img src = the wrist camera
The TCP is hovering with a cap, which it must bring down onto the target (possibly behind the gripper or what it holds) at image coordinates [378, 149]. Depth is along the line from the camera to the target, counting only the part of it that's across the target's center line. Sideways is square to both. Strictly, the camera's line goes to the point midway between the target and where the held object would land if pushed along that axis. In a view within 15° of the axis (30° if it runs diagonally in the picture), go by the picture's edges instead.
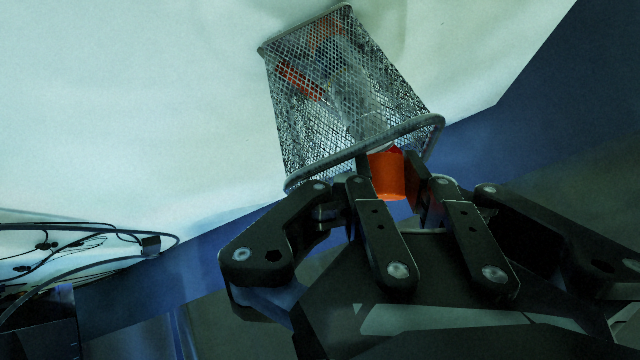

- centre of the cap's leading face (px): [382, 158]
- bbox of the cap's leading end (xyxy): [360, 152, 404, 164]
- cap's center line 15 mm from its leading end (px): [382, 182]
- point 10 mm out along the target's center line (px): [384, 163]
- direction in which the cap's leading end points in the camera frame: [0.02, -0.98, 0.21]
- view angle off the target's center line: 73°
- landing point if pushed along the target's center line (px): [378, 150]

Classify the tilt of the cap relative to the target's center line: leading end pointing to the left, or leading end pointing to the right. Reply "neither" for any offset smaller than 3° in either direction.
right

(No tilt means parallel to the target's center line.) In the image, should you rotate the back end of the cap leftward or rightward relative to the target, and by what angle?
Rightward, 22°

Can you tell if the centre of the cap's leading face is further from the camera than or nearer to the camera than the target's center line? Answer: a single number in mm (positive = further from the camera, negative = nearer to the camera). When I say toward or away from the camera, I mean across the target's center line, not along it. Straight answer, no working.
2.0
